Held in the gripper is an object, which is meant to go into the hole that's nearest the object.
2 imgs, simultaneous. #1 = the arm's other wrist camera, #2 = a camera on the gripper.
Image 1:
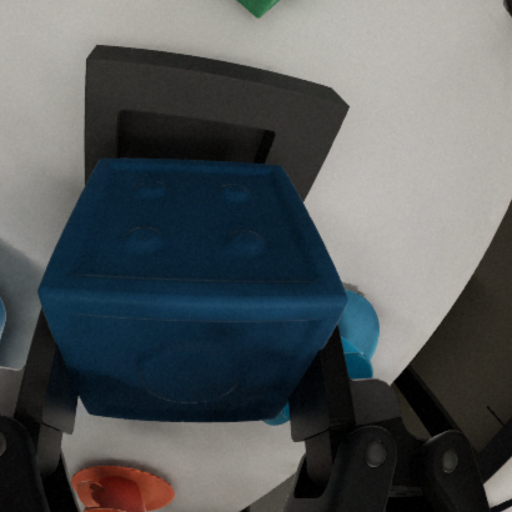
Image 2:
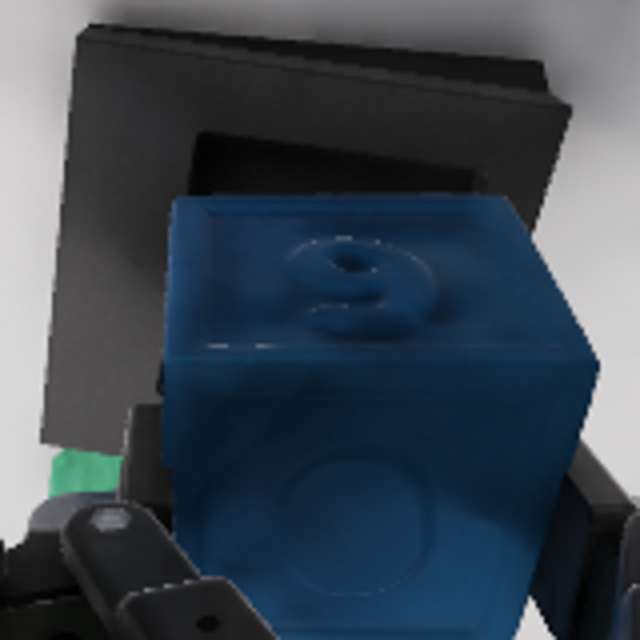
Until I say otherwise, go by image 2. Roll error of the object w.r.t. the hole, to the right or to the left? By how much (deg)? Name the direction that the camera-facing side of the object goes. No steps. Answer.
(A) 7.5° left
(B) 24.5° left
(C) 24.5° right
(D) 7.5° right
A
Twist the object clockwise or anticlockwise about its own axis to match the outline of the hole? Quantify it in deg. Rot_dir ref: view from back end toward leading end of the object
Clockwise, 7.5°
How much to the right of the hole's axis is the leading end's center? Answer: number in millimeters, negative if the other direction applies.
1
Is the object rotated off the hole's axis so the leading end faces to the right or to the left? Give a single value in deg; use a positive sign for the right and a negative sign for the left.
-0.4
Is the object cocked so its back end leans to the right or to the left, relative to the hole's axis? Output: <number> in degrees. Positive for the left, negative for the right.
-0.4
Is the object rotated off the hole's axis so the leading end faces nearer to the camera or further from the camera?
Nearer
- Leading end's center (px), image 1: (187, 233)
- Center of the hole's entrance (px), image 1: (185, 181)
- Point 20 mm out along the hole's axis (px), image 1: (188, 217)
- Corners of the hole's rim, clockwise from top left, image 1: (117, 108), (276, 131), (235, 236), (111, 224)
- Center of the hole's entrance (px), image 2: (311, 292)
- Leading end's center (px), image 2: (322, 336)
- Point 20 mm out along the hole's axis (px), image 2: (316, 325)
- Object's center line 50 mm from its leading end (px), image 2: (354, 511)
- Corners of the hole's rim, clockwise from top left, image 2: (195, 128), (491, 171), (413, 435), (155, 395)
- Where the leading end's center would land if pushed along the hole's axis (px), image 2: (314, 290)
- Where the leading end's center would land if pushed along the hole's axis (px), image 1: (184, 182)
